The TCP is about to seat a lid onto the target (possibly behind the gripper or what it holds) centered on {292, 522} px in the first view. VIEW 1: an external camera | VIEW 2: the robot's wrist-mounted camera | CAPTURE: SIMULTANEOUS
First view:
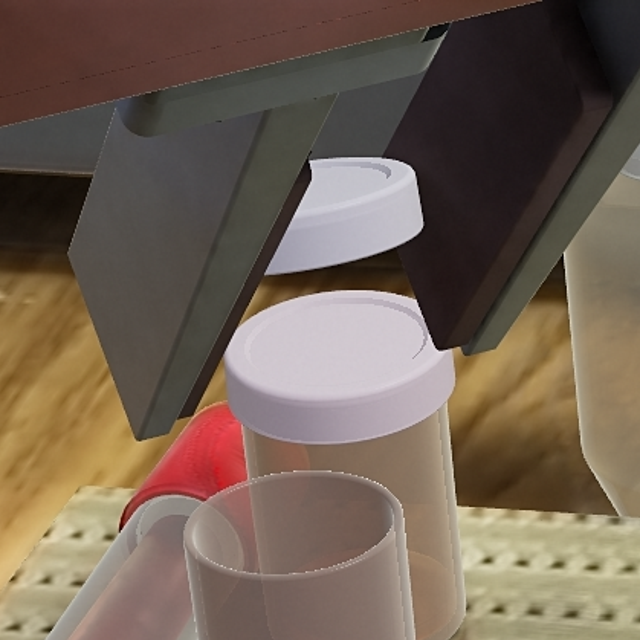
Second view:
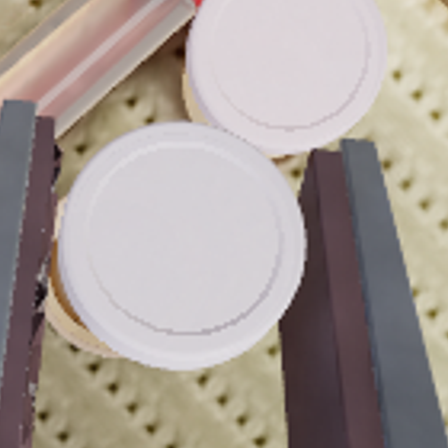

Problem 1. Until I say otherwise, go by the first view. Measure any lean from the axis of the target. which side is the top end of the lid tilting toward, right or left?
left

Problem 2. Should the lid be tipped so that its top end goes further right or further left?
right

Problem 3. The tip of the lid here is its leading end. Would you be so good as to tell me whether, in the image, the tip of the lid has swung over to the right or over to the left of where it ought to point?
It has swung 2° over to the right.

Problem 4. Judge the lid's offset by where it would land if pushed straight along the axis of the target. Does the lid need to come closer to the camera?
Yes.

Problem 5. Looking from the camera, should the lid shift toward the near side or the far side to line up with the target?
Near side

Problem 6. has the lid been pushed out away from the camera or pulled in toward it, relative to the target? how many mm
pushed out away from the camera, 3.5 mm

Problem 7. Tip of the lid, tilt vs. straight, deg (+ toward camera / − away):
13°

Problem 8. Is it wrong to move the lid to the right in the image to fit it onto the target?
Yes

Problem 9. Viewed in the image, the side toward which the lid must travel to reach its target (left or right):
Left
